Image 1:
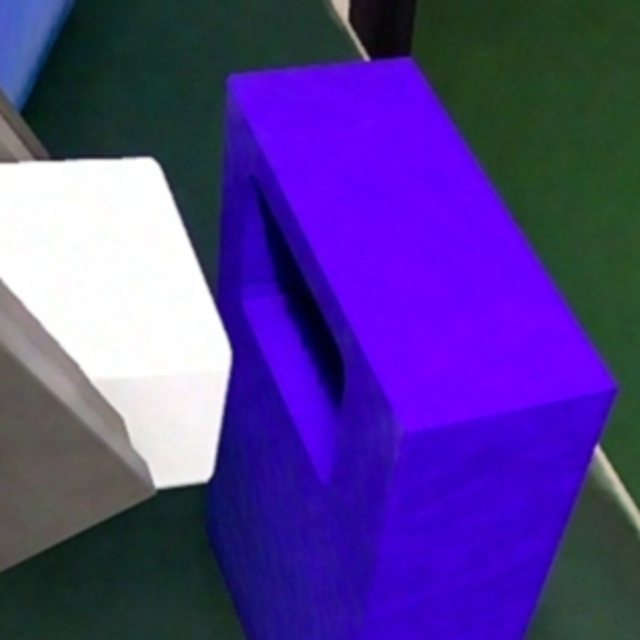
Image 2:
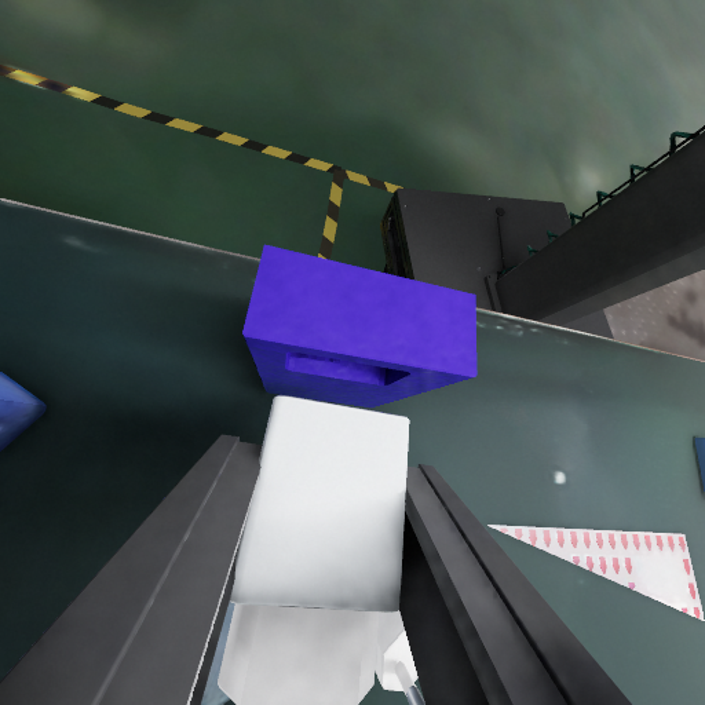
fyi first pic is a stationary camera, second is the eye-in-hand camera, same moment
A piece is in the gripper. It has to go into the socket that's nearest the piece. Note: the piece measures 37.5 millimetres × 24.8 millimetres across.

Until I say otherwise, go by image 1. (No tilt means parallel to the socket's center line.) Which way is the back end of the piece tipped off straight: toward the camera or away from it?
The back end is tipped toward the camera.
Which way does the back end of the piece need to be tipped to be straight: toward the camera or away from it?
The back end needs to be tipped away from the camera.
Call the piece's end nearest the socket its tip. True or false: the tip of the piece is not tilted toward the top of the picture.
True
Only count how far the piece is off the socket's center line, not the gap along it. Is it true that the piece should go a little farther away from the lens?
Yes
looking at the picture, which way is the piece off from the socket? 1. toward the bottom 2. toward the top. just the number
2
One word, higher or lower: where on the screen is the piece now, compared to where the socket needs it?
higher
